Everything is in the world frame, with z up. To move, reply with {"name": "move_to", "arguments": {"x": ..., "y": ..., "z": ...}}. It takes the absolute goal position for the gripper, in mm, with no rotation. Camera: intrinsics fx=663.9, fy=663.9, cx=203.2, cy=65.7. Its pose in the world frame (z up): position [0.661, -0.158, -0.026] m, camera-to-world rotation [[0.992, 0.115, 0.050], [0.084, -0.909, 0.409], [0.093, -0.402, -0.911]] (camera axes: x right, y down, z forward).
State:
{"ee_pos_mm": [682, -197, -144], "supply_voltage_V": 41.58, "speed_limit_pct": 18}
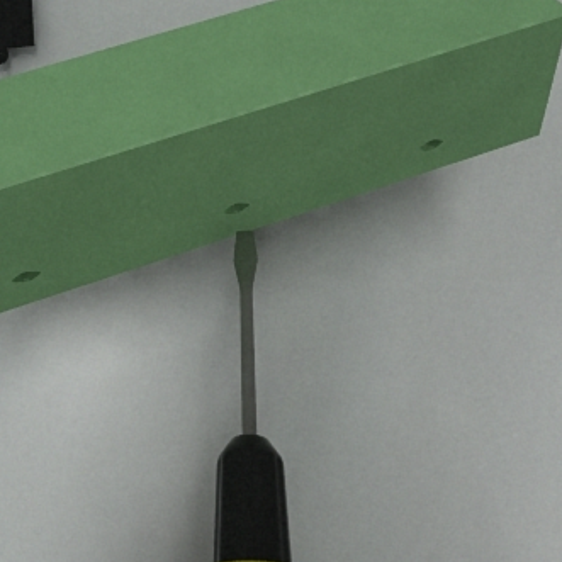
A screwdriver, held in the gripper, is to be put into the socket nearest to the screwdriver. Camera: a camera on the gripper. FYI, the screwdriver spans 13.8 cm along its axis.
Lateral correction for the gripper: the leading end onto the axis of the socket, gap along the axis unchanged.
{"name": "move_to", "arguments": {"x": 682, "y": -197, "z": -144}}
